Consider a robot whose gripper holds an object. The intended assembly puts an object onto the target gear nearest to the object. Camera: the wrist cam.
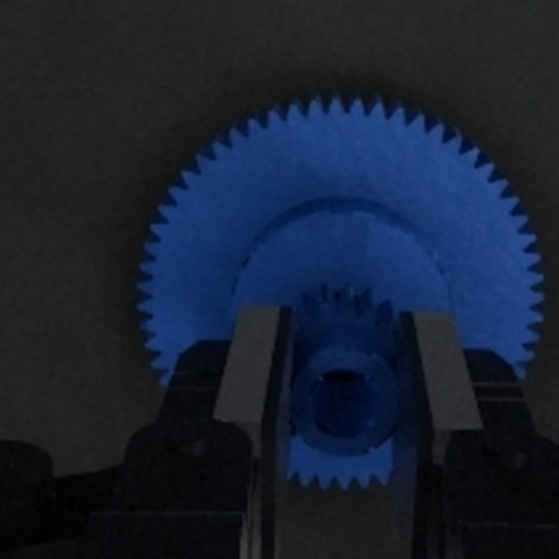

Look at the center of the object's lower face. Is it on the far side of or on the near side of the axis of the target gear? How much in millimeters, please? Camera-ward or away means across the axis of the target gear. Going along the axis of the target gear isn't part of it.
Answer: Far side, 4.5 mm

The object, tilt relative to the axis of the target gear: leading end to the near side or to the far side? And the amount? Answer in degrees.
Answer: Far side, 1 degree

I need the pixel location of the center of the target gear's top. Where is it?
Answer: (340, 322)

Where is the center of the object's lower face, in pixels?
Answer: (341, 355)

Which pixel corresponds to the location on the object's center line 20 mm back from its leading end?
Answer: (344, 402)

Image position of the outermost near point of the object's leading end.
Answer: (340, 281)

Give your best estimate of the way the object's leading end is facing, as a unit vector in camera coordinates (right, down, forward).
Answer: [0.00, -0.23, 0.97]

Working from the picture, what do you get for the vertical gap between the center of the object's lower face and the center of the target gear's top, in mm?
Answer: 1.5 mm

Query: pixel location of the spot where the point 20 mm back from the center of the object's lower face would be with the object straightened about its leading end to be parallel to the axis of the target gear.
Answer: (342, 406)

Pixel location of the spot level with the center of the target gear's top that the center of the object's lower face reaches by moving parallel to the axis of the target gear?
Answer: (341, 352)
